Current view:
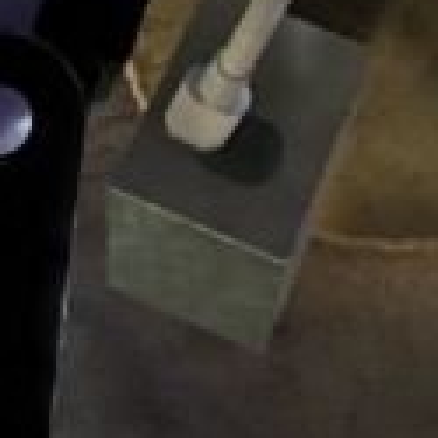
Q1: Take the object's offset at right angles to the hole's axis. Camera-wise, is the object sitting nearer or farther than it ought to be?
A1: nearer
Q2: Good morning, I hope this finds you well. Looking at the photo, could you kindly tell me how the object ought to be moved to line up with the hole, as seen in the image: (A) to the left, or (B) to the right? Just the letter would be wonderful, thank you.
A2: B
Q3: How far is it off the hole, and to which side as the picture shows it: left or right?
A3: 6.9 mm to the left
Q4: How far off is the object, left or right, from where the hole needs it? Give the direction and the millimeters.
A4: 6.9 mm left
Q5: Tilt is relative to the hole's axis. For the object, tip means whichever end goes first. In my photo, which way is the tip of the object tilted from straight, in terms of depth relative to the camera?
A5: Away from the camera
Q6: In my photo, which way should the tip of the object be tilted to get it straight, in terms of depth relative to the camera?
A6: Toward the camera
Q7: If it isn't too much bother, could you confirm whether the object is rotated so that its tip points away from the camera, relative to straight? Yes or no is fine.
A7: Yes
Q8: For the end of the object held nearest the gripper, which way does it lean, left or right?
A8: right
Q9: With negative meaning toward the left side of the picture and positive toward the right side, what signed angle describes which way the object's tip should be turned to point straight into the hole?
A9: +11°
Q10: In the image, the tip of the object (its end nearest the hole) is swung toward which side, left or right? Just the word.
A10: left
